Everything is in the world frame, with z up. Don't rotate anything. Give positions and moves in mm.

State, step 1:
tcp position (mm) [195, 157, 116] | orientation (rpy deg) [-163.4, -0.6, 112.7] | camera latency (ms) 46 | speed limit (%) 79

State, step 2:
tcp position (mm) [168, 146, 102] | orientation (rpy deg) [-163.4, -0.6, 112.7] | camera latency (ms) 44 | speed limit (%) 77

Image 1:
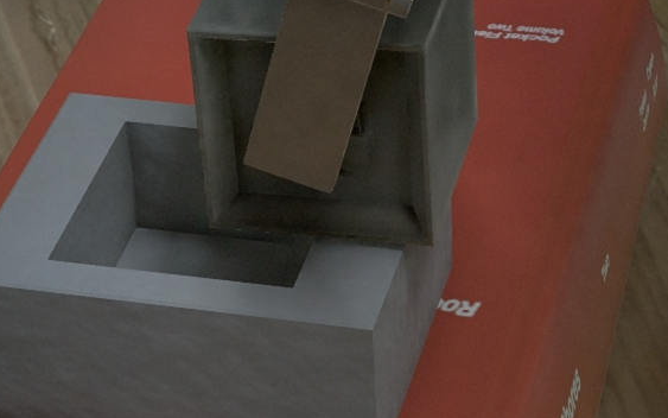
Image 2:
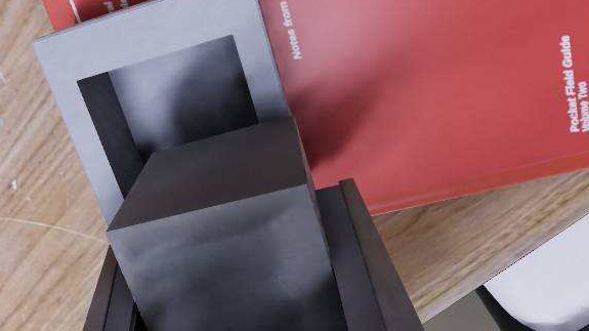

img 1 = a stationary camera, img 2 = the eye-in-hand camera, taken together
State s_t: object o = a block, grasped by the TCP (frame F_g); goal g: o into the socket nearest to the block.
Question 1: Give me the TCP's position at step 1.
[195, 157, 116]
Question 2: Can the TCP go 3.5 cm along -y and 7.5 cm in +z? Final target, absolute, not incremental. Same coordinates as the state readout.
[168, 111, 177]
